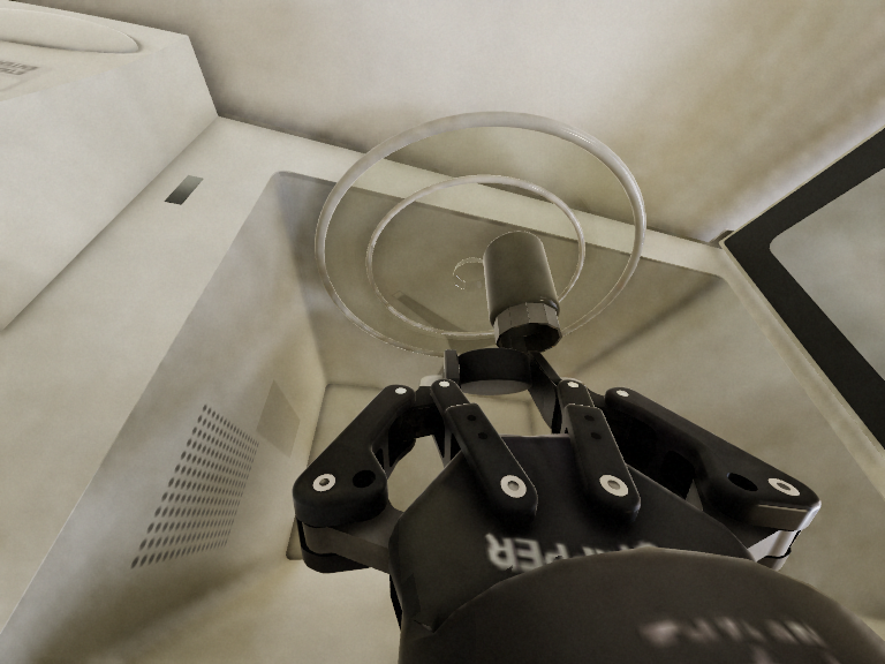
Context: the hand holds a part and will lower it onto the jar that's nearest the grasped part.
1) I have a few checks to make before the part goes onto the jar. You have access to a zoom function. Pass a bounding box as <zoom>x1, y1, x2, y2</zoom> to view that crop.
<zoom>410, 260, 660, 510</zoom>
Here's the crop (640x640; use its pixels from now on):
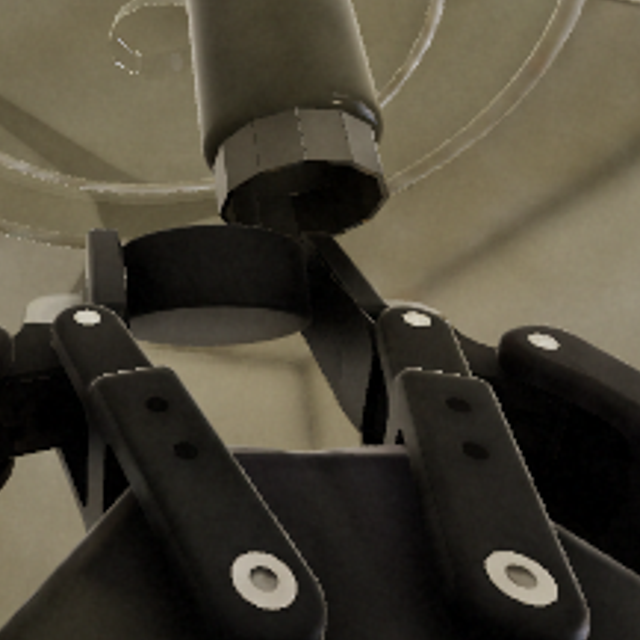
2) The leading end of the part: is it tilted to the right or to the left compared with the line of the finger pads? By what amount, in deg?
0°
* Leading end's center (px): [206, 254]
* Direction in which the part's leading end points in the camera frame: [0.01, -0.92, 0.40]
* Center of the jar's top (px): [302, 205]
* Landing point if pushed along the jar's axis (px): [203, 222]
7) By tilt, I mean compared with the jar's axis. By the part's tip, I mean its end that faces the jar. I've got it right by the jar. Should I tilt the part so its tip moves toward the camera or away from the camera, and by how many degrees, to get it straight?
Tip away from the camera, 9°
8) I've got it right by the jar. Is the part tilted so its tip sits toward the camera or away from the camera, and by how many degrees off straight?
Tip toward the camera, 9°
